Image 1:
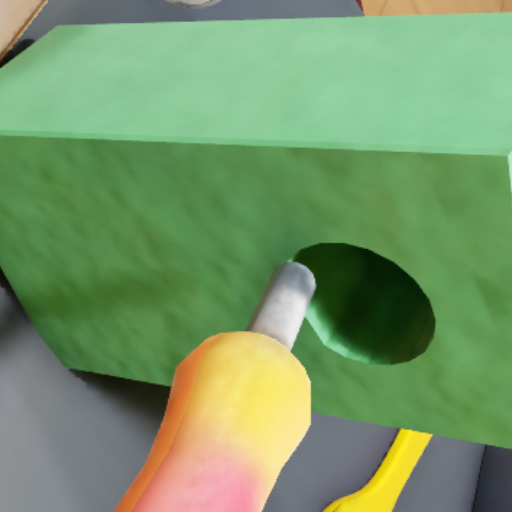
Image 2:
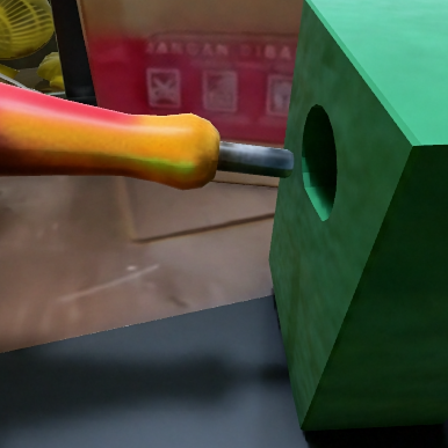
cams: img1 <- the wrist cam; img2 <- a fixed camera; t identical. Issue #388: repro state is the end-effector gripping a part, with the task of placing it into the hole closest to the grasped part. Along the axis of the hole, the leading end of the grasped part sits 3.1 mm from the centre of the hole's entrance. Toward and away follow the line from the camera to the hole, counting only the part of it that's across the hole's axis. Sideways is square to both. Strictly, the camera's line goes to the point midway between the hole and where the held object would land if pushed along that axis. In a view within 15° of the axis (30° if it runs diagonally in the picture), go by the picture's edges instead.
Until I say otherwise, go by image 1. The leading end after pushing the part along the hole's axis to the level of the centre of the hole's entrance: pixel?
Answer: (304, 262)
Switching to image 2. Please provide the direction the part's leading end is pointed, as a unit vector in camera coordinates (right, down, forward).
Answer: [0.99, 0.12, 0.10]
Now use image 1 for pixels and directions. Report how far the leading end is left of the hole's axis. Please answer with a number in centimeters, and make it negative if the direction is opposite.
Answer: +0.91
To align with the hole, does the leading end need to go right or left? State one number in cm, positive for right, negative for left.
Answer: +0.91
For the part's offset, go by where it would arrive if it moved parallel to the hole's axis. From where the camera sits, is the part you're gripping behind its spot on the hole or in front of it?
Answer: In front
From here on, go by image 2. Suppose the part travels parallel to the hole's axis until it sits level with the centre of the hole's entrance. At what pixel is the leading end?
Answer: (304, 163)
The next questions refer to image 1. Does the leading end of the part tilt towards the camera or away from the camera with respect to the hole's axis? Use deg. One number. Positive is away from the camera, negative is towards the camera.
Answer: +7
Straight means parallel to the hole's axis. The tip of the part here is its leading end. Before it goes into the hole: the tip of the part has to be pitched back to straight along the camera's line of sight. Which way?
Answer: Toward the lens
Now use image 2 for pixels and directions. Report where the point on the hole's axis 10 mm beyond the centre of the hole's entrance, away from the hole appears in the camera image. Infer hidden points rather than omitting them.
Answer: (265, 164)
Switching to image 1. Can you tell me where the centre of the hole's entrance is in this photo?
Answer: (356, 306)
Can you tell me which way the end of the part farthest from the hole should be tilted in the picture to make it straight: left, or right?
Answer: Left
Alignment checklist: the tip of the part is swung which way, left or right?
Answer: left
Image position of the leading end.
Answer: (295, 277)
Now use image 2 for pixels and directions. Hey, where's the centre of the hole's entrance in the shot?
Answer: (316, 163)
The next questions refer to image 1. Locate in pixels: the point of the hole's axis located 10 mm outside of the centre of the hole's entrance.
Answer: (328, 358)
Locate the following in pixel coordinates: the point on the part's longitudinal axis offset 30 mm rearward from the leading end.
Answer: (218, 451)
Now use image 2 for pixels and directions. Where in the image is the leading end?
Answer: (289, 164)
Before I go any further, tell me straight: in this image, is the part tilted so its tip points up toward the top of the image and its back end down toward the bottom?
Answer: No
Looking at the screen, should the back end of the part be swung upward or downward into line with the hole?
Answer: downward
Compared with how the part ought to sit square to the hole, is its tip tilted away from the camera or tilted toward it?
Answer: Away from the camera
